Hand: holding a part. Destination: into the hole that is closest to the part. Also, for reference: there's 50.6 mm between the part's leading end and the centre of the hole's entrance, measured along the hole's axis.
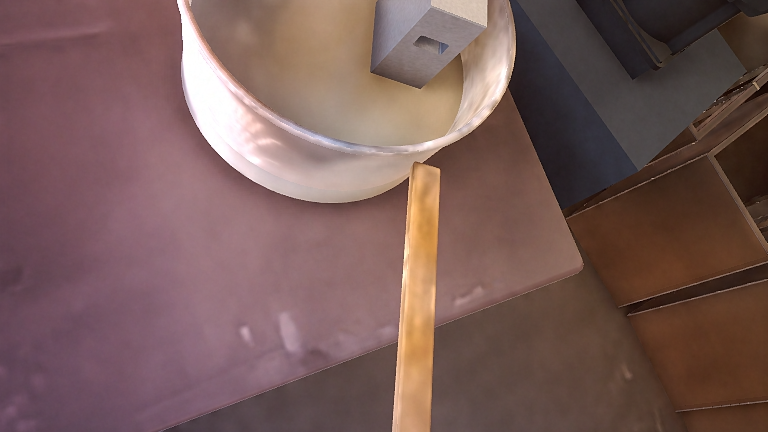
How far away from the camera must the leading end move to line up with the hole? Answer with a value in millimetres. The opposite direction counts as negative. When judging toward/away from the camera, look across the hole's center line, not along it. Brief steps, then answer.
Leading end at (425, 168), hole at (431, 45)
Gap along the axis ≈ 50.6 mm
Pushed straight in, it lands at (431, 47)
Its miss has a component of 2.5 px further from the camera
Scale that way ≈ 1.57 px/mm
Offset = 2.5 / 1.57 = 1.6 mm
Answer: -1.6
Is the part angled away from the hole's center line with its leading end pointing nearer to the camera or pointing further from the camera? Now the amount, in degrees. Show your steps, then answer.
If it were straight, the part would be seen about 64° from end-on
It's seen about 50° from end-on
Its rear end leans 64 - 50 = 14° nearer to the camera, so its leading end points further from the camera
Answer: further, 14°
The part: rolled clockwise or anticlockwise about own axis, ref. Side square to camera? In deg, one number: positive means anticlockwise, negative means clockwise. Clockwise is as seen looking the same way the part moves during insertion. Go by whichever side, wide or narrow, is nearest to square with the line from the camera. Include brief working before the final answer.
Across its leading end, its midline runs from (411, 164) to (438, 172)
Square to the camera, that would run from (410, 167) to (439, 168)
So it's rolled about 22° clockwise
Answer: -22
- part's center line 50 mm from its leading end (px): (418, 290)
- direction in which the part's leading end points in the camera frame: [0.07, -0.81, 0.59]
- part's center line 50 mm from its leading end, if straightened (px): (418, 305)
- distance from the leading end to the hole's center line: 1.6 mm
